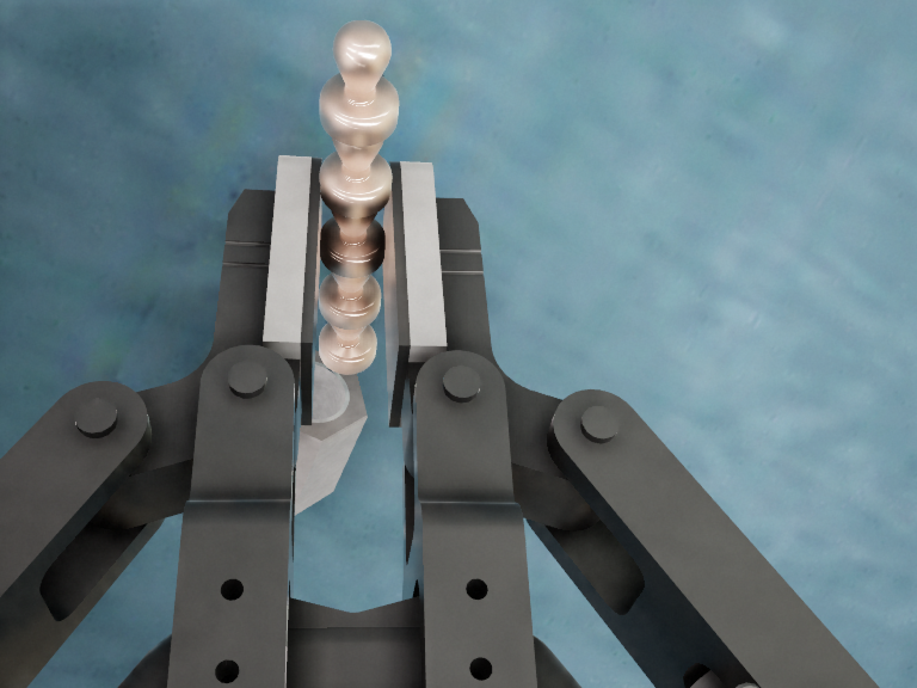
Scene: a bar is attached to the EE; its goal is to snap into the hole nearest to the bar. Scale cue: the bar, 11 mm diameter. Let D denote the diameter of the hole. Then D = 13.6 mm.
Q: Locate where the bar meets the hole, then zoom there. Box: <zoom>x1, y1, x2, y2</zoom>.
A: <zoom>200, 210, 480, 490</zoom>
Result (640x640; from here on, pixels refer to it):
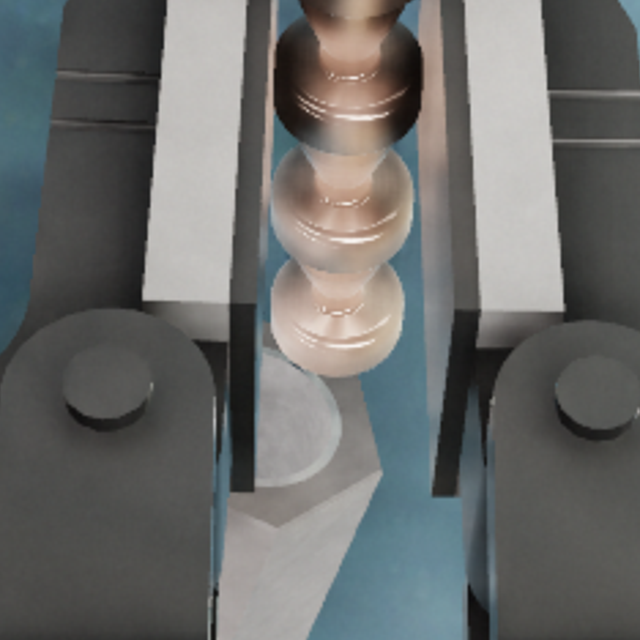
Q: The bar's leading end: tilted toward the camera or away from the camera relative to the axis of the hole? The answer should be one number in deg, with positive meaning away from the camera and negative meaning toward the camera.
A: 13
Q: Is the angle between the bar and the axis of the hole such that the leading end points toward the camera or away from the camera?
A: Away
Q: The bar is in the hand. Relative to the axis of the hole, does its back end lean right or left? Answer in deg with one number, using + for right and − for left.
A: -10
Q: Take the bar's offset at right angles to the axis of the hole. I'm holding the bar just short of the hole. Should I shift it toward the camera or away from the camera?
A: I should shift it toward the camera.
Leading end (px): (336, 323)
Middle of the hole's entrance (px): (254, 413)
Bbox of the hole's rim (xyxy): [175, 351, 331, 478]
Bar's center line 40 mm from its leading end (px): (350, 31)
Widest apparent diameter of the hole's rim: 161 px
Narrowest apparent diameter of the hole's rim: 122 px
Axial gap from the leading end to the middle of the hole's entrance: 9.7 mm
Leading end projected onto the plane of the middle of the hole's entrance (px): (307, 393)
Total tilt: 16°
